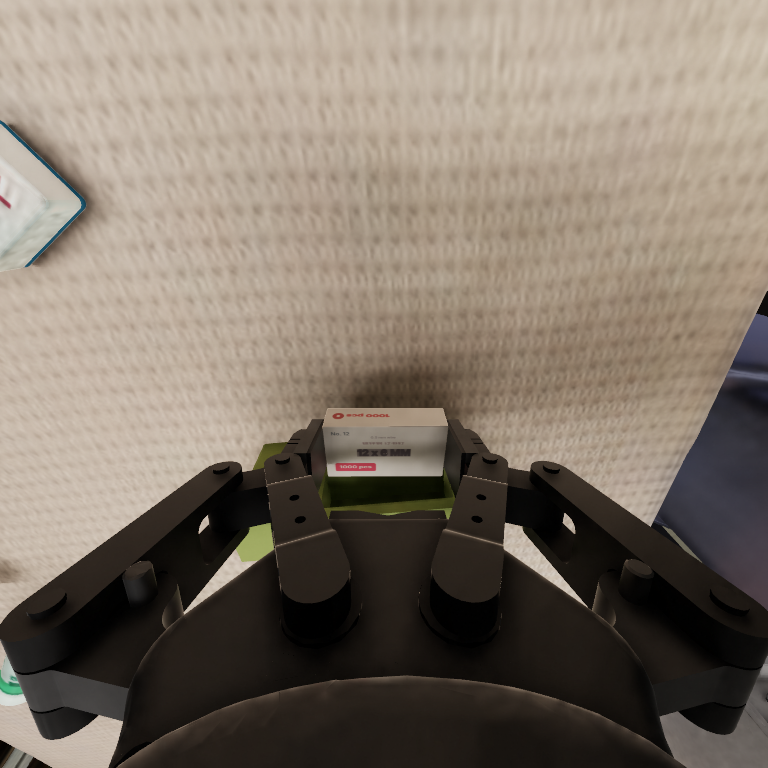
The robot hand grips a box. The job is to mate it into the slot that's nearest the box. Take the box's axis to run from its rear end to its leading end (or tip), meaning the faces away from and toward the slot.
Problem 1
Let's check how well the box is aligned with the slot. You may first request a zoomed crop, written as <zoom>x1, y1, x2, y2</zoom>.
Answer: <zoom>250, 340, 520, 610</zoom>
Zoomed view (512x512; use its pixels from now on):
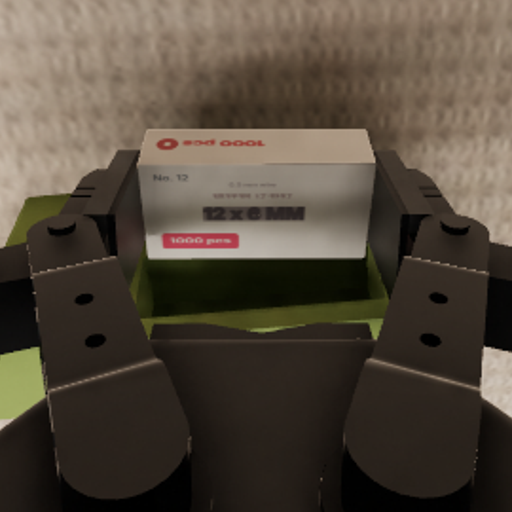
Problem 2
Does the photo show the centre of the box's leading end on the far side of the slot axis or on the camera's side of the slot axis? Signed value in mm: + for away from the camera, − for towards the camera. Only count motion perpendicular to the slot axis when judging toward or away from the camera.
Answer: 10.2
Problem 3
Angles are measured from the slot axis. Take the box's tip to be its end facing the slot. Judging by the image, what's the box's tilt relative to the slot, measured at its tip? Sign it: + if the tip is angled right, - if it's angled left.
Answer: -4°
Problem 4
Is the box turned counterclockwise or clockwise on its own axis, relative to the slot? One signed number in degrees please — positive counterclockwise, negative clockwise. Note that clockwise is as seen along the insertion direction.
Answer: -2
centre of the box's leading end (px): (256, 238)
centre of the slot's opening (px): (257, 276)
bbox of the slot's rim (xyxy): [132, 238, 386, 319]
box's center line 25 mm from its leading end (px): (256, 161)
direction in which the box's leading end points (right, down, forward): [0.00, 0.87, 0.49]
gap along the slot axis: 3.2 mm
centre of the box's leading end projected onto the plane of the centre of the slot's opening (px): (256, 247)
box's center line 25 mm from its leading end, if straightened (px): (248, 161)
